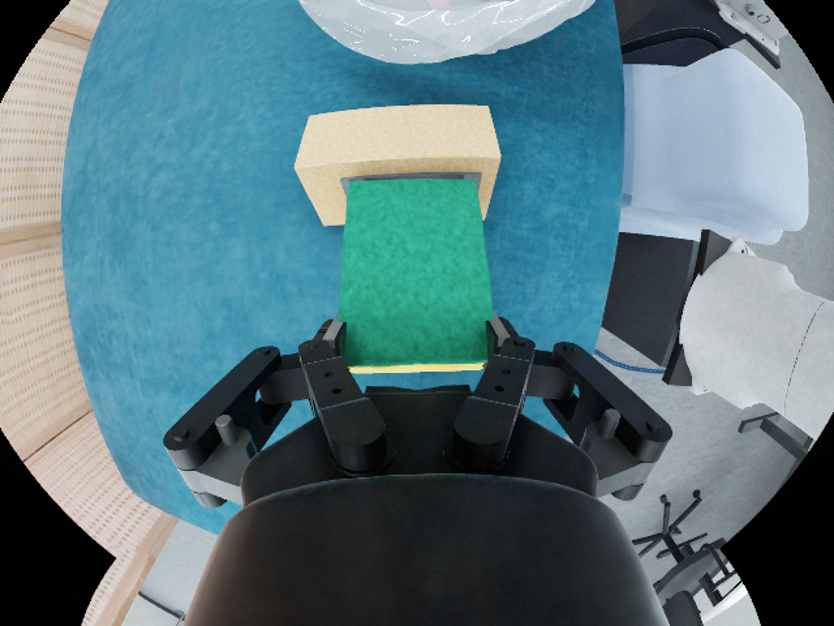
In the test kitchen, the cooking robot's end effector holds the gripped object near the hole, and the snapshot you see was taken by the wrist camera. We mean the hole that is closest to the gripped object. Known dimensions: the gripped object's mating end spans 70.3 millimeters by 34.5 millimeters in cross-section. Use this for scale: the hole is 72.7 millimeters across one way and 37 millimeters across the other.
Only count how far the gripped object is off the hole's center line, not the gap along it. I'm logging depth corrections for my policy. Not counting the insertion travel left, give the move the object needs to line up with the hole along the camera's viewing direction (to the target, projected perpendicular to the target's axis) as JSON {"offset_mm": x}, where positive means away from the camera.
{"offset_mm": 7}
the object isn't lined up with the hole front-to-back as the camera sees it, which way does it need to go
back, away from the camera
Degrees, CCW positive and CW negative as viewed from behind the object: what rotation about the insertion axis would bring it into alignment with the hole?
2.9°
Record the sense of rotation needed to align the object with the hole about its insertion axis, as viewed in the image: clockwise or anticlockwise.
anticlockwise
